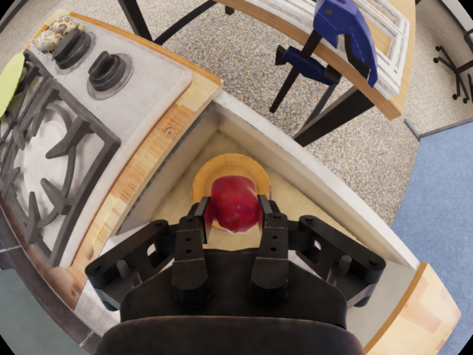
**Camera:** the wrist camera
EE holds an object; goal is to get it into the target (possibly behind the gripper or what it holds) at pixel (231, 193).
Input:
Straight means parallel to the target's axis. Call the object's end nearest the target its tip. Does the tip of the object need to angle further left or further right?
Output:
Further right
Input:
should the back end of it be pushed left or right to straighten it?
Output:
left
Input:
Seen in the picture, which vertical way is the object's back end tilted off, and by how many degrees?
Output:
Down, 31.7°
